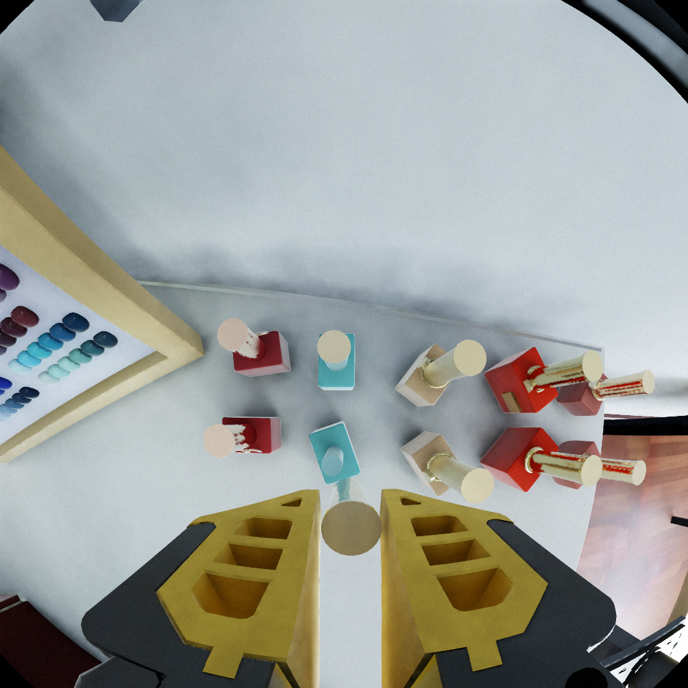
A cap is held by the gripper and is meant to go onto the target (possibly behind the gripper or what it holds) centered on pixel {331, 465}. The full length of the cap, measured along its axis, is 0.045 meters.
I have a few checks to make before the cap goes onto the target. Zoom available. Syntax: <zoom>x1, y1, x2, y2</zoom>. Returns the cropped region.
<zoom>300, 430, 400, 530</zoom>
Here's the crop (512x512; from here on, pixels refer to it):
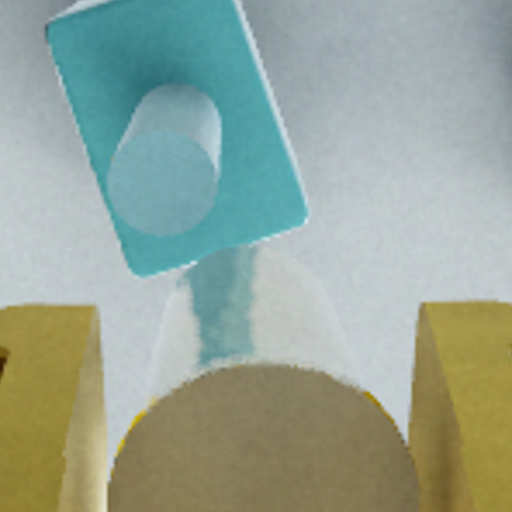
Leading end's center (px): [248, 326]
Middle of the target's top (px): [162, 183]
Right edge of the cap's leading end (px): [334, 325]
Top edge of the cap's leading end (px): [248, 244]
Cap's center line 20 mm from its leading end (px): [253, 388]
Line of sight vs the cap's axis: 12°
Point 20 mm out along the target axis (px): [151, 228]
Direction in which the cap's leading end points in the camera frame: [0.00, 0.26, 0.96]
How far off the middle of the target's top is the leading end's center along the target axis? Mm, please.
Can't tell exactly when looking along the axis: roughly 7 to 22 mm. A side view would help.
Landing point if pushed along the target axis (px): [245, 271]
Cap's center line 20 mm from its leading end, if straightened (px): [252, 404]
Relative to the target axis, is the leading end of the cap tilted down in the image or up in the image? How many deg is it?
Down, 3°
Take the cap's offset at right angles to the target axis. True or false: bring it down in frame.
False
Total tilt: 3°
